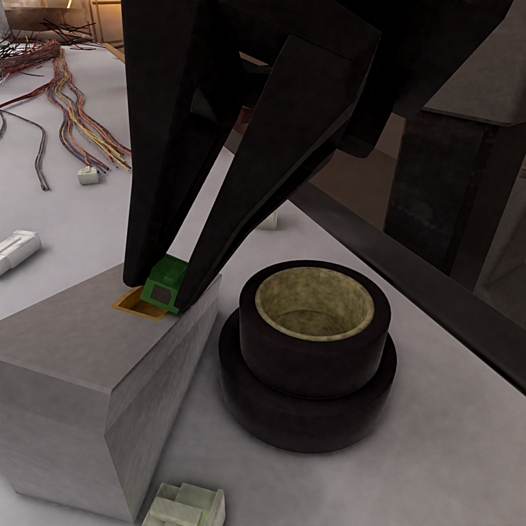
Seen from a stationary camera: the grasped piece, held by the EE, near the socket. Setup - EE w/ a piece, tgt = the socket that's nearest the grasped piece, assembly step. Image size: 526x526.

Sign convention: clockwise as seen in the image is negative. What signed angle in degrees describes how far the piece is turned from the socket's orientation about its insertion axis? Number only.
7
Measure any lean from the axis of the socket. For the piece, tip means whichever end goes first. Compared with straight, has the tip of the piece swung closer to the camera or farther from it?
farther
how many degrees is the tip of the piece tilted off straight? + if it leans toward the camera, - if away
-5°
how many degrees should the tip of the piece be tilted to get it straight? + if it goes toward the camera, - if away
+5°
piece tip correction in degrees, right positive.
9
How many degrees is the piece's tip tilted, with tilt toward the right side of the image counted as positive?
-9°
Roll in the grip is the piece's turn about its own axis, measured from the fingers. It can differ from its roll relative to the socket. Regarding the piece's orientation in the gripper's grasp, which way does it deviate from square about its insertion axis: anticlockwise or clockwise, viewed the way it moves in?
Anticlockwise
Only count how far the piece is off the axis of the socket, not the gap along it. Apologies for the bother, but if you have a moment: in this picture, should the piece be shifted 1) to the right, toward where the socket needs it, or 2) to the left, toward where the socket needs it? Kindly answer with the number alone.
2
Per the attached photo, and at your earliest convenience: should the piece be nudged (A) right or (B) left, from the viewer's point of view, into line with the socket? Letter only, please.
B
